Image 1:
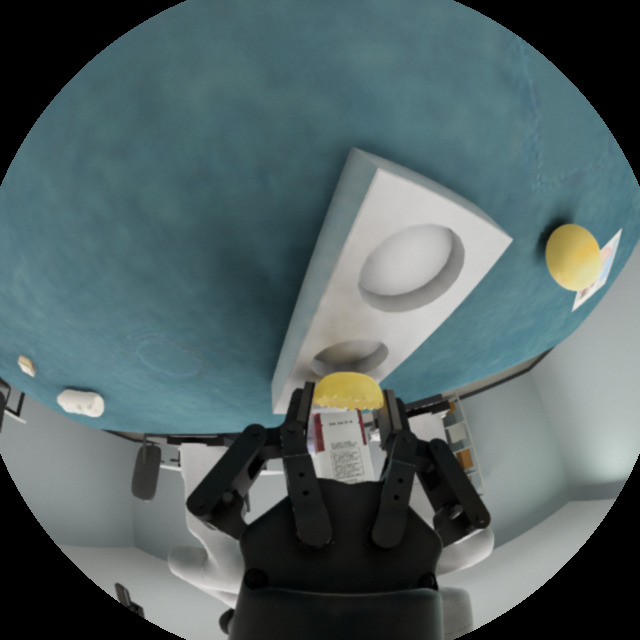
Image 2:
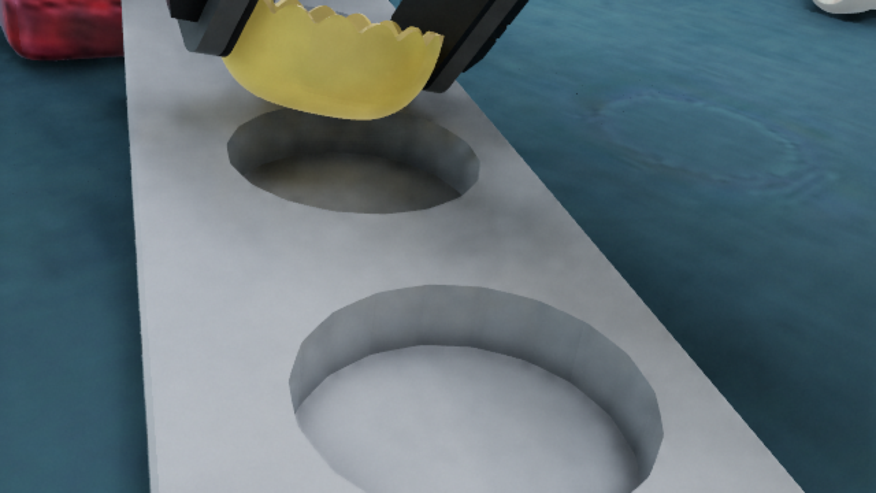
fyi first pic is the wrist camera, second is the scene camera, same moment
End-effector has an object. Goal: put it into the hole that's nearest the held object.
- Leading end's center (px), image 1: [349, 376]
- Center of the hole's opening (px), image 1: [350, 361]
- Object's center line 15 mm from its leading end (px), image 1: [348, 398]
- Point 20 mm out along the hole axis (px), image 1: [356, 390]
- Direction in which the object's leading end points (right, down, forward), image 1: [0.11, -0.87, 0.47]
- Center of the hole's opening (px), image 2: [355, 152]
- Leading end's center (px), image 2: [314, 105]
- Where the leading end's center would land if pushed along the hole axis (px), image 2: [313, 121]
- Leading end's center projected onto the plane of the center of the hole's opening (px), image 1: [348, 372]

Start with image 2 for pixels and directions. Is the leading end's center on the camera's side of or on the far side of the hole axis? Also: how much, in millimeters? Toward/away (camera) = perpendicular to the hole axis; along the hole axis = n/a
Far side, 14 mm

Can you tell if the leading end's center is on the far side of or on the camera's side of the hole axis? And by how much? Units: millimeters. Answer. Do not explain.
Far side, 14 mm

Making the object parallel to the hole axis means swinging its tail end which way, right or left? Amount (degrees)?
Left, 7 deg

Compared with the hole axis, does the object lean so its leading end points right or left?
Left

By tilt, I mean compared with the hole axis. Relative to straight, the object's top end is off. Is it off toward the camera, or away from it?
away

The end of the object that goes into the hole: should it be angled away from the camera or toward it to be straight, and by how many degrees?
Away from the camera, 15°

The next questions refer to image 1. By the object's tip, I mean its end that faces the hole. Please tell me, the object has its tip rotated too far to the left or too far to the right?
Too far to the right.

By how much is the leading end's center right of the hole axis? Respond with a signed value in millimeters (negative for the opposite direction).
-2

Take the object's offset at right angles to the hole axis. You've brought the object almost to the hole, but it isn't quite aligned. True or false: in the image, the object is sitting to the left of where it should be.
True
